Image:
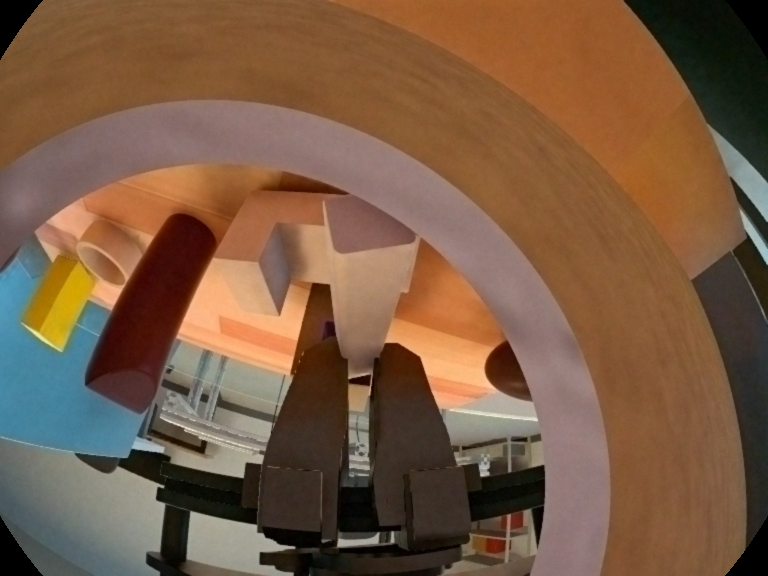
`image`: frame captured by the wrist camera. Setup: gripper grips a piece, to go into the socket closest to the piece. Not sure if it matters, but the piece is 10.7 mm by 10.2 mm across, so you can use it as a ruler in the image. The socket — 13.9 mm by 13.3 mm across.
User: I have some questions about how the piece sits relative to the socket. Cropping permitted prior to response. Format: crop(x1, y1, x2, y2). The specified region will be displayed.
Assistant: crop(230, 270, 400, 440)
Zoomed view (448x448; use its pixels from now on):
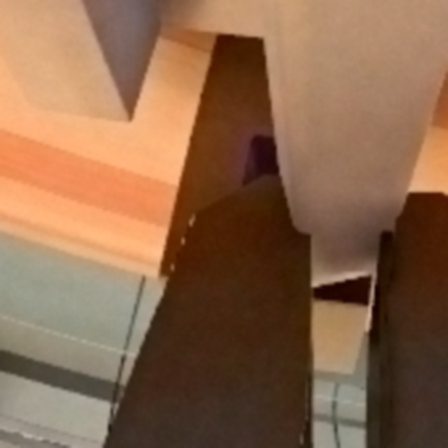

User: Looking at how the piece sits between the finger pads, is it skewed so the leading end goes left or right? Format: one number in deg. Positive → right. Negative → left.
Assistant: 0

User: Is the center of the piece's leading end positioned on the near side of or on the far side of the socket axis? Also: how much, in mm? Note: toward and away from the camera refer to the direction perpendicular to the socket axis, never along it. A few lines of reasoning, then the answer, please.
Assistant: Leading end at (334, 242), socket at (294, 184)
Gap along the axis ≈ 2.9 mm
Pushed straight in, it lands at (334, 251)
Its miss has a component of 64.6 px to the near side
Scale that way ≈ 7.03 px/mm
Offset = 64.6 / 7.03 = 9.2 mm
Answer: Near side, 9.2 mm

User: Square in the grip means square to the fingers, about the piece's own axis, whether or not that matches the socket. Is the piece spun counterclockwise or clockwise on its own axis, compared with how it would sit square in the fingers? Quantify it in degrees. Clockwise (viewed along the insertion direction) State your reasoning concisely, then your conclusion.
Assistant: Across its leading end, its midline runs from (292, 251) to (376, 233)
Square in the fingers, that would run from (291, 241) to (378, 243)
So it's rolled about 14° counterclockwise
Answer: Counterclockwise, 14°

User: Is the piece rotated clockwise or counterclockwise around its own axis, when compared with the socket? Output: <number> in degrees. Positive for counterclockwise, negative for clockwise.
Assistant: 20

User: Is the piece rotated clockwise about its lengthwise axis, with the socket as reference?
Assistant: No

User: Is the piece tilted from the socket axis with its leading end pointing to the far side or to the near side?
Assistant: Far side

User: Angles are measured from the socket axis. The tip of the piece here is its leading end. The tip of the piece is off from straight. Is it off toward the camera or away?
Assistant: away

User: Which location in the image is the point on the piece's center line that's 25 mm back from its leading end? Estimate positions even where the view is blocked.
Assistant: (339, 175)

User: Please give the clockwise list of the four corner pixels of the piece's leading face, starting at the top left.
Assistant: (284, 213), (367, 196), (386, 272), (301, 290)

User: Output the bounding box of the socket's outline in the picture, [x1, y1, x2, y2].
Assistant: [234, 134, 352, 237]

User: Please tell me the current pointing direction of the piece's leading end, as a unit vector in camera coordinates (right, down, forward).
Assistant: [-0.10, 0.48, 0.87]

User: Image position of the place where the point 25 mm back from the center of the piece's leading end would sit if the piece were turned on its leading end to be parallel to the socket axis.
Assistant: (345, 148)
